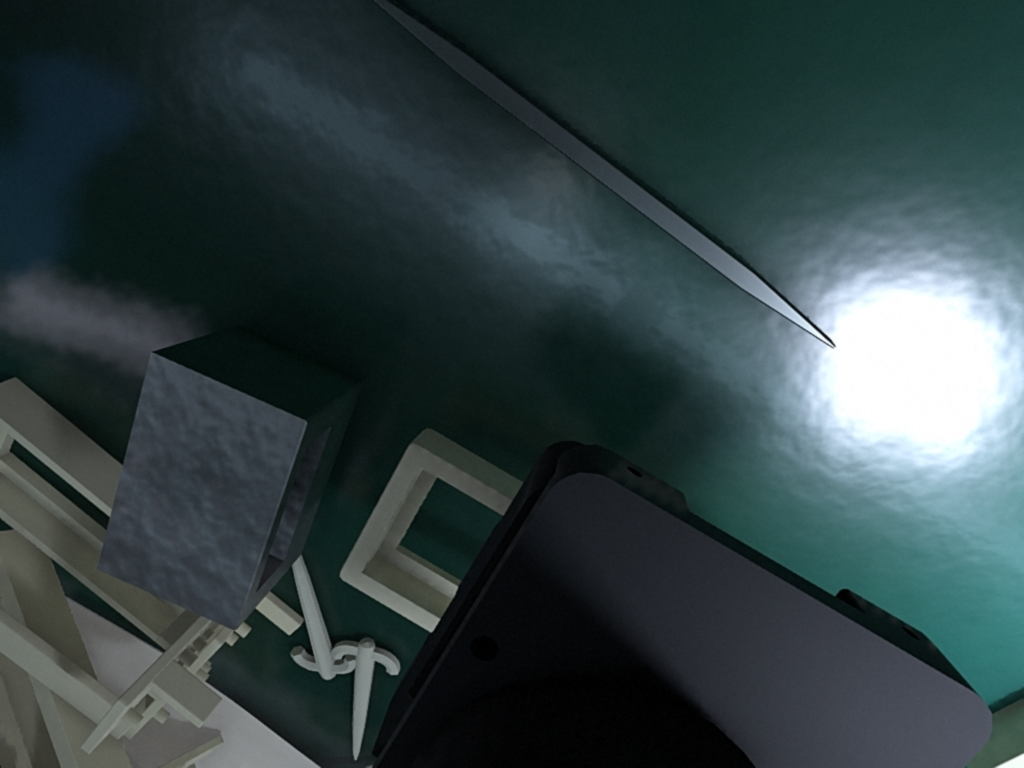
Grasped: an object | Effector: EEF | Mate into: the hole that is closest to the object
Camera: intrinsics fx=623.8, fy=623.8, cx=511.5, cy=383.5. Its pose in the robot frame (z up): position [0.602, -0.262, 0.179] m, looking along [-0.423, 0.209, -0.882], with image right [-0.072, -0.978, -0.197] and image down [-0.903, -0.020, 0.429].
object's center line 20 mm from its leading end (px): [436, 533]
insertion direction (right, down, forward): [-0.91, -0.40, 0.01]

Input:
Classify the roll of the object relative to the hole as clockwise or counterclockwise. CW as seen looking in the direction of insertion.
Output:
clockwise

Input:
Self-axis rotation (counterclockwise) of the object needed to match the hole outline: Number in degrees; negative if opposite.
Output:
3
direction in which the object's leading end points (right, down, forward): [-0.86, -0.50, 0.02]

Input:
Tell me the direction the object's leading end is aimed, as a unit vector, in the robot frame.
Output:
[0.51, 0.86, -0.06]
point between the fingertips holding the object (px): [595, 543]

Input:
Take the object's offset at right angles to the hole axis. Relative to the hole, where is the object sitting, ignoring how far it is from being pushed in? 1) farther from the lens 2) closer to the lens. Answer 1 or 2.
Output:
2

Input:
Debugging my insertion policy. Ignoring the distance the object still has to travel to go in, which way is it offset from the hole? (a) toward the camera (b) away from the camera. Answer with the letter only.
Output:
a

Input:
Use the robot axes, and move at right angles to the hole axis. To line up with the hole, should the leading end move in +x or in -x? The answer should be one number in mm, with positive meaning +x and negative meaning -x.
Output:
-11
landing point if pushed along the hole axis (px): [310, 469]

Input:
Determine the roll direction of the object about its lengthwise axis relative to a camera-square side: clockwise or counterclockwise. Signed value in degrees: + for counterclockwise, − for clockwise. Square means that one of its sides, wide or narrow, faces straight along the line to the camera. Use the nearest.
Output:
29
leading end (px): [381, 500]
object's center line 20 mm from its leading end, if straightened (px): [440, 526]
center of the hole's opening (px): [294, 508]

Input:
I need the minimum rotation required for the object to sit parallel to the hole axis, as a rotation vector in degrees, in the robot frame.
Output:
[3, -2, 5]

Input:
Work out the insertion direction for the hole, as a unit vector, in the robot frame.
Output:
[0.43, 0.90, 0.00]

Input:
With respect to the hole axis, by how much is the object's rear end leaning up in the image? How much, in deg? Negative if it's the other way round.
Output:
-6
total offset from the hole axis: 14 mm
